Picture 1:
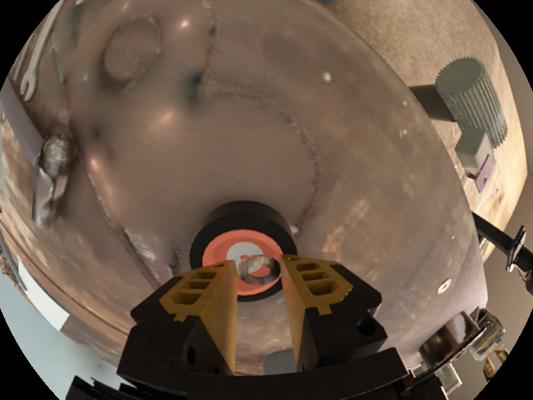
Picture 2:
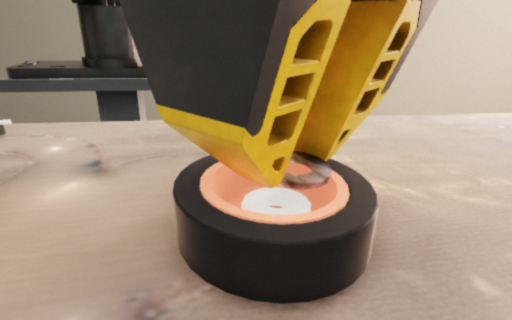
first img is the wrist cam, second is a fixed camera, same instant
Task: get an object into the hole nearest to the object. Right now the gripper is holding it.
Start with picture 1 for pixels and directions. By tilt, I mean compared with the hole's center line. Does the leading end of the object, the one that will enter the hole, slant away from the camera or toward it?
toward

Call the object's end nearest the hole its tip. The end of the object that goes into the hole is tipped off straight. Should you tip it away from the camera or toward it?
away

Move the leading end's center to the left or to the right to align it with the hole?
Left

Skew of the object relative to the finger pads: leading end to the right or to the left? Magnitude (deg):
Unclear from this view: somewhere between 27 deg left and 43 deg right. A closer look or another angle would help.
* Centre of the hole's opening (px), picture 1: (243, 267)
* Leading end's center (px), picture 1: (259, 269)
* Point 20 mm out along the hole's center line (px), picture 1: (242, 291)
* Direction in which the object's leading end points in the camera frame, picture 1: [-0.05, -0.46, 0.89]
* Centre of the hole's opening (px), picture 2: (273, 180)
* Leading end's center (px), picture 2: (294, 170)
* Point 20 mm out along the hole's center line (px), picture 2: (275, 125)
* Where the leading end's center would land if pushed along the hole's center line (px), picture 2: (294, 174)
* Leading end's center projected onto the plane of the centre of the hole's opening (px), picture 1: (259, 268)

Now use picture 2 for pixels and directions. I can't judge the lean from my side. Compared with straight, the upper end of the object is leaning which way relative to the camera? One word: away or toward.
toward

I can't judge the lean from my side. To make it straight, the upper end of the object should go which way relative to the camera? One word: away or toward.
away
